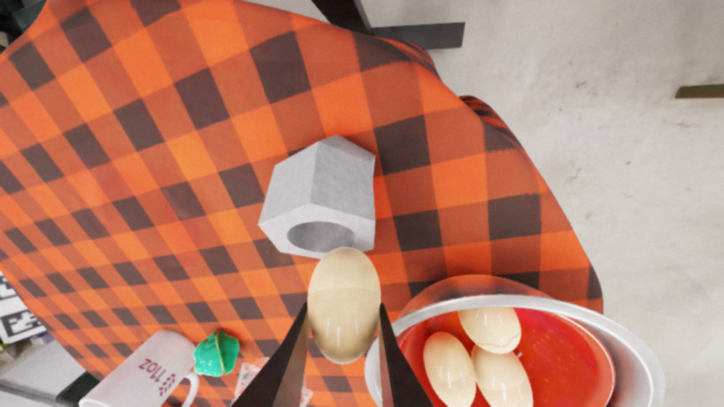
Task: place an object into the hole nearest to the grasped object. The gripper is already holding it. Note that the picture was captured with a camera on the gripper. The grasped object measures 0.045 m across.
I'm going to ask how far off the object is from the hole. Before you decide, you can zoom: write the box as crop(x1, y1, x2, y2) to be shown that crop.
crop(210, 130, 470, 390)
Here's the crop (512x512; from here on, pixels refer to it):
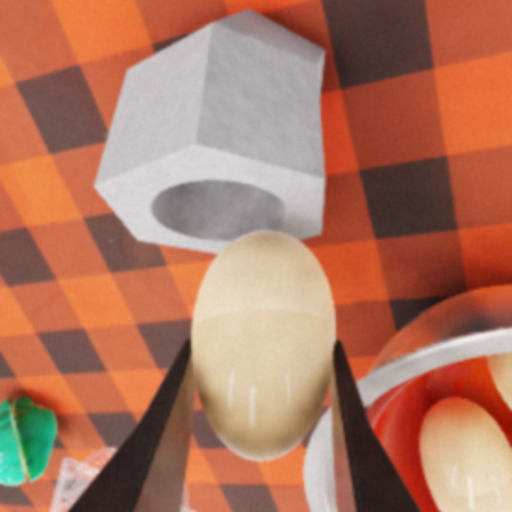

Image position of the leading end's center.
(266, 234)

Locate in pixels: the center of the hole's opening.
(220, 214)

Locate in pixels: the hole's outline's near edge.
(218, 179)

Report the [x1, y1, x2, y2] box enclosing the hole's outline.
[150, 180, 287, 240]

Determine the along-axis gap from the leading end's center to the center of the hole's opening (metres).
0.0038

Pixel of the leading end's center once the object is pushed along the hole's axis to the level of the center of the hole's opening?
(266, 225)

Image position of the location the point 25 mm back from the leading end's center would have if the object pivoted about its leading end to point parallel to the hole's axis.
(265, 307)

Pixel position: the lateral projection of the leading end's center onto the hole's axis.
(219, 224)

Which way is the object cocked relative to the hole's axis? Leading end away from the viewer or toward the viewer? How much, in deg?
0.8° toward

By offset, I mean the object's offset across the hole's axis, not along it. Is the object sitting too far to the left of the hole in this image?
No

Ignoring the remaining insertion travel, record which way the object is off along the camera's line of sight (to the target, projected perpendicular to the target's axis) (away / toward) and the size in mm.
Away, 7.8 mm

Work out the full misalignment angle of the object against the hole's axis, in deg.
0.8
